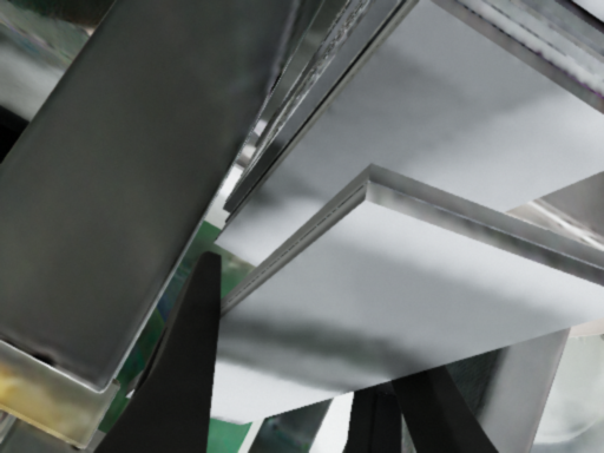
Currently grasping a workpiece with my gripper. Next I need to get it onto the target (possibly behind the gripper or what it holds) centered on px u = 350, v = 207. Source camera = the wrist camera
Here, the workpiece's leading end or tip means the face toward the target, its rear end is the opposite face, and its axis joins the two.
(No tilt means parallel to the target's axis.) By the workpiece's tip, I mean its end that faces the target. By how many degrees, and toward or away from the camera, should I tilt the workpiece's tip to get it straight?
6 degrees, toward the camera.
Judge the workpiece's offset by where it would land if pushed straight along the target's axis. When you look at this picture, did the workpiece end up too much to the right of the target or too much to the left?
left
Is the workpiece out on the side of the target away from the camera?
Yes
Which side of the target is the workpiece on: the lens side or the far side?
the far side
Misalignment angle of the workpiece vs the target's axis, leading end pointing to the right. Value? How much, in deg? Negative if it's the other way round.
-15
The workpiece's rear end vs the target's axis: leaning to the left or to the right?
Right
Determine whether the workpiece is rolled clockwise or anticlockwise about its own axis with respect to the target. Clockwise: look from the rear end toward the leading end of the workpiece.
Clockwise
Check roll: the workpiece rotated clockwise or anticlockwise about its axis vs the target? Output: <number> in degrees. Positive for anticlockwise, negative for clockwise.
-3
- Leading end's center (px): x=274, y=351
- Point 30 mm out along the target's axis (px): x=290, y=330
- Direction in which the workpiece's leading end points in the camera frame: [0.17, -0.89, 0.43]
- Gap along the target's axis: 35.0 mm
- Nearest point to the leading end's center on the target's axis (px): x=279, y=352
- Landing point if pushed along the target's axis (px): x=344, y=208
